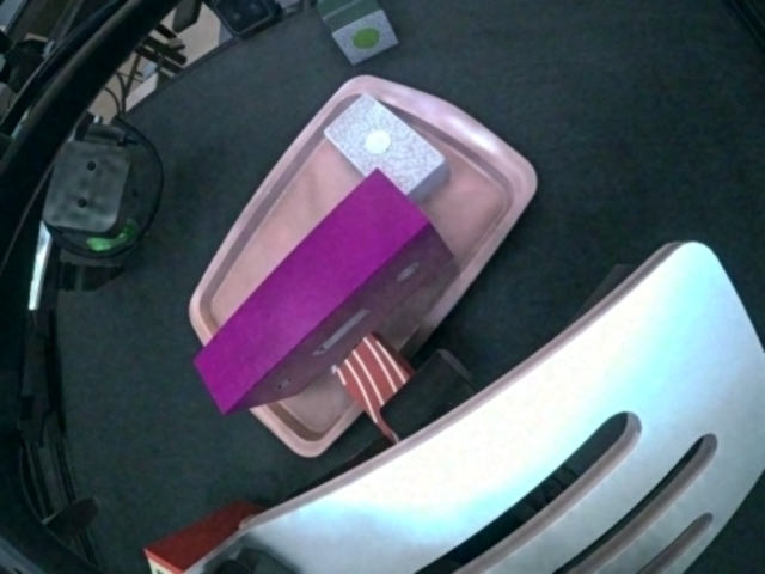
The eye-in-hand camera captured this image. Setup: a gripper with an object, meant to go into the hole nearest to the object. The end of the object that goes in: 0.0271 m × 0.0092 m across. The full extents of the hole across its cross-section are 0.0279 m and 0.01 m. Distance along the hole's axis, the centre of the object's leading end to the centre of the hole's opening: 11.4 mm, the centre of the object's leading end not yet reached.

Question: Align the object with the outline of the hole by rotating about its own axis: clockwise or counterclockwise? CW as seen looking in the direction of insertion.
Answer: clockwise

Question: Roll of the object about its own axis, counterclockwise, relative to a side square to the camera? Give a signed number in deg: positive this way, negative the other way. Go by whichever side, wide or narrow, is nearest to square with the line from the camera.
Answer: 26

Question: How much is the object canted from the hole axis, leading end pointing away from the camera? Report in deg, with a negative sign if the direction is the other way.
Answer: 6

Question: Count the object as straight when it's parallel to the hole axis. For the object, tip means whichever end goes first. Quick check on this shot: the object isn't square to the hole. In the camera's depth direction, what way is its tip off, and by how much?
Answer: Away from the camera, 6°

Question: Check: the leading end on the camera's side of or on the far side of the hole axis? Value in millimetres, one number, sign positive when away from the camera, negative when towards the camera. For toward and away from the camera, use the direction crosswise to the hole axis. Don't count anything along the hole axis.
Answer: 0.4

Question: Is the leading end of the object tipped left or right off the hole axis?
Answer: left

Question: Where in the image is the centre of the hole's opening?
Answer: (341, 332)

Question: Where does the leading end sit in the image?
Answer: (355, 352)

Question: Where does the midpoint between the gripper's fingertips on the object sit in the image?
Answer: (413, 414)

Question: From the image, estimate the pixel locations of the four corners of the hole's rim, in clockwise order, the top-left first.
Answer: (315, 351), (358, 312), (366, 313), (325, 350)

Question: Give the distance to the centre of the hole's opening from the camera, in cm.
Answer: 17.0 cm

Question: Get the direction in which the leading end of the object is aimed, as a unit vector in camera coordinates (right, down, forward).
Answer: [-0.64, -0.66, 0.38]

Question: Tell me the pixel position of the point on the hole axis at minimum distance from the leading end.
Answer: (355, 352)

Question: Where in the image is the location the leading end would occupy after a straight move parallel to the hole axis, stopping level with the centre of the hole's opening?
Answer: (341, 332)
